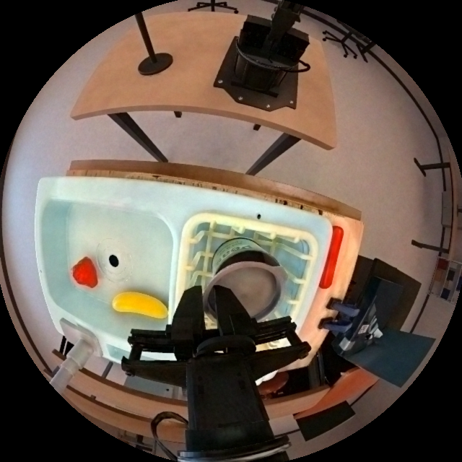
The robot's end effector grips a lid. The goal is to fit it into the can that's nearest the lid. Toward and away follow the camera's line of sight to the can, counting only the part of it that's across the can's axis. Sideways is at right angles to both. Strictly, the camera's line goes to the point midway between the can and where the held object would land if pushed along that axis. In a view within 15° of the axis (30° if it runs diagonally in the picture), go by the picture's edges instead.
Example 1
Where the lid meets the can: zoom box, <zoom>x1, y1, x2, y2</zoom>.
<zoom>170, 240, 300, 370</zoom>
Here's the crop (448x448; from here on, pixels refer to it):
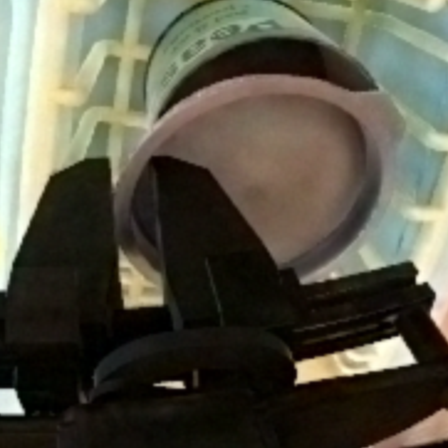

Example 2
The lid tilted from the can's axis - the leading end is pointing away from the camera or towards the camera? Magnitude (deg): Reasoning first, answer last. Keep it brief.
Leading end at (251, 182)
10 mm back along its center line: (262, 208)
If it were straight, that would be at (259, 203)
The difference has a component of 5.3 px away from the camera
At about 3.66 px/mm, that's 5.3 / 3.66 = 1.4 mm
Its rear end leans asin(1.4 / 10) = 8° that way, so its leading end points towards the camera
Answer: 8° towards

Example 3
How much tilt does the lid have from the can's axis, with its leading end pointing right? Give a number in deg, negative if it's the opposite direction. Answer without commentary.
0

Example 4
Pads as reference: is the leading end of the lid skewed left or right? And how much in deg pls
1° right

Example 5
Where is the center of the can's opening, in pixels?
(273, 153)

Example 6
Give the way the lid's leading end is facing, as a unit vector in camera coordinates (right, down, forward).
[-0.17, -0.25, 0.95]

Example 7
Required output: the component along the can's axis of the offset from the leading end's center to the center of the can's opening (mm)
10.4

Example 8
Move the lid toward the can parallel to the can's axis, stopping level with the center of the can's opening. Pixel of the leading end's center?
(244, 163)
